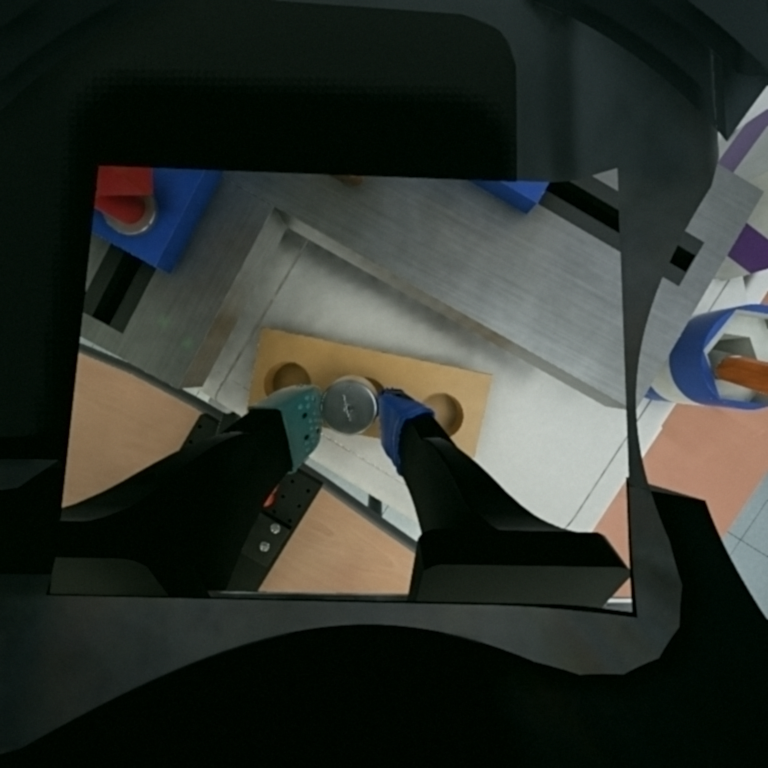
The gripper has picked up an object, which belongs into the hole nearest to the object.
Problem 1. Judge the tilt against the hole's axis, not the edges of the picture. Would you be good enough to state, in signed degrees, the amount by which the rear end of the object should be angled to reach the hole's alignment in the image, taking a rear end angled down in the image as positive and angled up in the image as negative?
-6°
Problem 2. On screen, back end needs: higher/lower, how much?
Higher, 6°
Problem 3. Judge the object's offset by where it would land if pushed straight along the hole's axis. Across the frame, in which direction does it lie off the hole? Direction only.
left
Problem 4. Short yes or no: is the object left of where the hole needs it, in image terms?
Yes
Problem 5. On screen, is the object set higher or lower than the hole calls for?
higher
